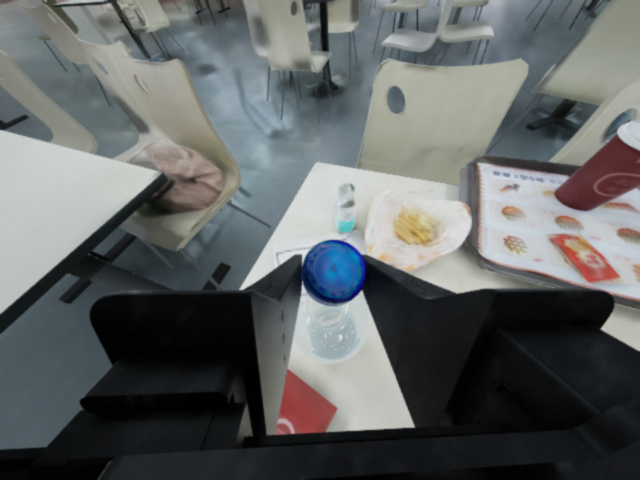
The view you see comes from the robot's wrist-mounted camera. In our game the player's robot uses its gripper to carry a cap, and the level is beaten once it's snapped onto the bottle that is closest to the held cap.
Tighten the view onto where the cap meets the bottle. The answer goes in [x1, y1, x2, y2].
[270, 240, 380, 350]
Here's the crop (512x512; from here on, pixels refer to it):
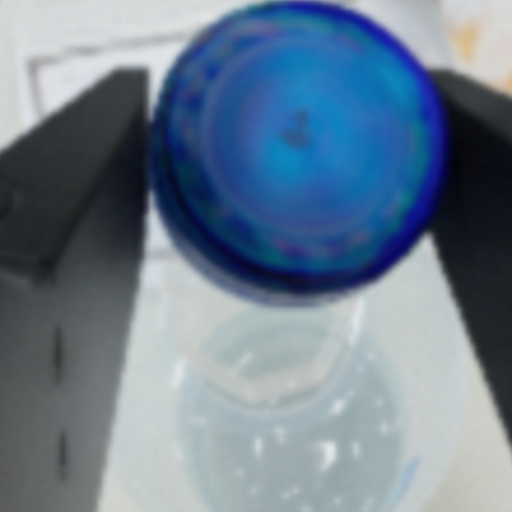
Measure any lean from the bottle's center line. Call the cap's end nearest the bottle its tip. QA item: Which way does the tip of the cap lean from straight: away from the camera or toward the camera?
The tip leans 10° away from the camera.
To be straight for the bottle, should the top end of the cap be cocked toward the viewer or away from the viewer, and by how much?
Away from the viewer, 10°
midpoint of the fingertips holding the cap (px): x=264, y=108
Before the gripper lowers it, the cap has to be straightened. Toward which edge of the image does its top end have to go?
Left
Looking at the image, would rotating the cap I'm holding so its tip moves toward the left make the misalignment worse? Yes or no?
Yes
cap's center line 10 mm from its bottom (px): x=296, y=146
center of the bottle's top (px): x=259, y=285
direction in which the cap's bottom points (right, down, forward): [-0.07, 0.38, 0.92]
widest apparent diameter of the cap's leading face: 275 px
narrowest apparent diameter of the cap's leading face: 264 px
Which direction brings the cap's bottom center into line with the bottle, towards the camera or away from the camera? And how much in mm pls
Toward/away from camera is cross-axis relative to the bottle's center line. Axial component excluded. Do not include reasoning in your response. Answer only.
6.9 mm towards
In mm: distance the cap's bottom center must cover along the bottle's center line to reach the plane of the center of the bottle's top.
Hard to tell when looking along the axis: about 15 to 30 mm. A side view would help.
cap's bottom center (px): x=285, y=165
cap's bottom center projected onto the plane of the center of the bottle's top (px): x=291, y=230
